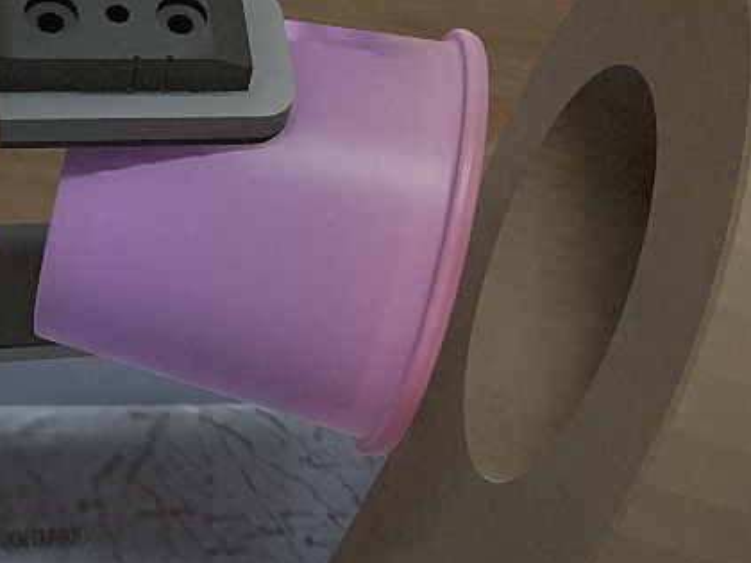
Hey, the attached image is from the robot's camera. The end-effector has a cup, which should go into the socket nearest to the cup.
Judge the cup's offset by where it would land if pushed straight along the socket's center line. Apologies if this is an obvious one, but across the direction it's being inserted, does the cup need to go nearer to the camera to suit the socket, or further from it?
nearer

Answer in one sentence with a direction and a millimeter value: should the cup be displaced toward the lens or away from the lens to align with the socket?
It should be displaced 4.0 mm toward the lens.

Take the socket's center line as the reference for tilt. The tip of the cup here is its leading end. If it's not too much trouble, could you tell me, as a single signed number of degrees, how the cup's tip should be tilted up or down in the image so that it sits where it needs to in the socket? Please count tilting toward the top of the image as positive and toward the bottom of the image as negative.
-5°

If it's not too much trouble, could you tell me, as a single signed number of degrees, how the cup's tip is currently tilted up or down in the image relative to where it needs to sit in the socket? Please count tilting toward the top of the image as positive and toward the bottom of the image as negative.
+5°

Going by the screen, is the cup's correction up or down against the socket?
The correction is up on the screen.

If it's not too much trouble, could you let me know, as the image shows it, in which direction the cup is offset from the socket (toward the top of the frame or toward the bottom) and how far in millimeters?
Toward the bottom of the frame, 2.4 mm

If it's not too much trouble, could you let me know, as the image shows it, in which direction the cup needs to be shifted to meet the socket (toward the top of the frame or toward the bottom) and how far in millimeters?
Toward the top of the frame, 2.4 mm

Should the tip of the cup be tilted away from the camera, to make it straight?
Yes

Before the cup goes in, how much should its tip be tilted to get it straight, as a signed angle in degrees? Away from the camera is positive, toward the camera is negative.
+3°
